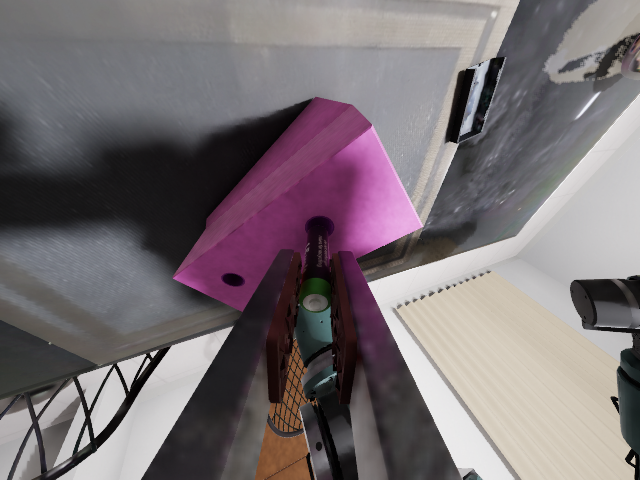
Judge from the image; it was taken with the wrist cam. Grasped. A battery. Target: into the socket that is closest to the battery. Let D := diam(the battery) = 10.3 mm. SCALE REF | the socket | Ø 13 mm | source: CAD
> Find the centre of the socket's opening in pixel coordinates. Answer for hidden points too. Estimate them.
(319, 227)
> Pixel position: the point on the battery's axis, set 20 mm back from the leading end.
(316, 257)
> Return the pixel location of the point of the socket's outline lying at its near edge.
(319, 217)
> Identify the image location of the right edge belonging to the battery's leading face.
(328, 234)
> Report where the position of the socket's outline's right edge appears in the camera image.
(332, 227)
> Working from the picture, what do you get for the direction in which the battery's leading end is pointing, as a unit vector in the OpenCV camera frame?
[0.01, -0.51, 0.86]
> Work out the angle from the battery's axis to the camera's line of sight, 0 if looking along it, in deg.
29
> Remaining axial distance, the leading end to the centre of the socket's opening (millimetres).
2.9 mm
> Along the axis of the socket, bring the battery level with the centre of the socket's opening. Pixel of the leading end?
(317, 230)
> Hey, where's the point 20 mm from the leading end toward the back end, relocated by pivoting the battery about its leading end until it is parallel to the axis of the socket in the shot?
(317, 264)
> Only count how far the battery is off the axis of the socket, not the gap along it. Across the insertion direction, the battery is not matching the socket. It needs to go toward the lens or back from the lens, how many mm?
Toward the lens, 1.6 mm.
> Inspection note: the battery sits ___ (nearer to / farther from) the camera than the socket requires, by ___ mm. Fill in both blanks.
Farther from, 1.6 mm
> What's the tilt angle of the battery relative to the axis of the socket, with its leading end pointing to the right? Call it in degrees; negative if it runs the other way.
1
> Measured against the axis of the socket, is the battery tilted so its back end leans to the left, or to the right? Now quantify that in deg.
1° left
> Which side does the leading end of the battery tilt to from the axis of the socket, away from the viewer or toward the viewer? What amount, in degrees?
11° away
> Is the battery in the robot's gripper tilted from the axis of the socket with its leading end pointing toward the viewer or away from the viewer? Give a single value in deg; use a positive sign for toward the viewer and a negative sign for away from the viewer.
-11
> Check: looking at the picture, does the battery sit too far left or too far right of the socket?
Too far left
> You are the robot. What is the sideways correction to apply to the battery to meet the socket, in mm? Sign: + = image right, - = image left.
+1.0 mm
